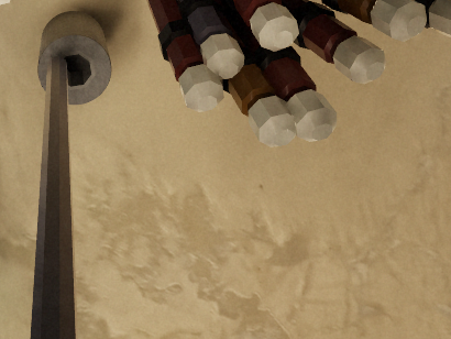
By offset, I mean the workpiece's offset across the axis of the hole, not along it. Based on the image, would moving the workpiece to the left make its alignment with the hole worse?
Yes
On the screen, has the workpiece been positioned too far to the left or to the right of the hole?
It has been positioned too far to the left.
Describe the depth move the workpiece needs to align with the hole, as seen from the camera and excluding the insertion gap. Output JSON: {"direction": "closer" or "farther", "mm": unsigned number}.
{"direction": "farther", "mm": 3}
